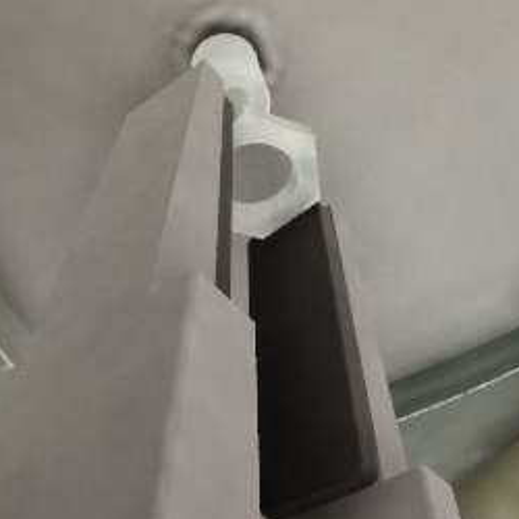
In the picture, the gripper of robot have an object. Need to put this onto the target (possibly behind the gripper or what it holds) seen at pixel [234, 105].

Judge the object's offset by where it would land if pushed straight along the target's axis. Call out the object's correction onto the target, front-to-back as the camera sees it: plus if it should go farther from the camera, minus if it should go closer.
-5.5 mm

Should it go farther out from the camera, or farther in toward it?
Farther in toward the camera, 5.5 mm.

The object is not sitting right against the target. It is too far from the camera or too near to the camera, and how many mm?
Too far from the camera, by 5.5 mm.
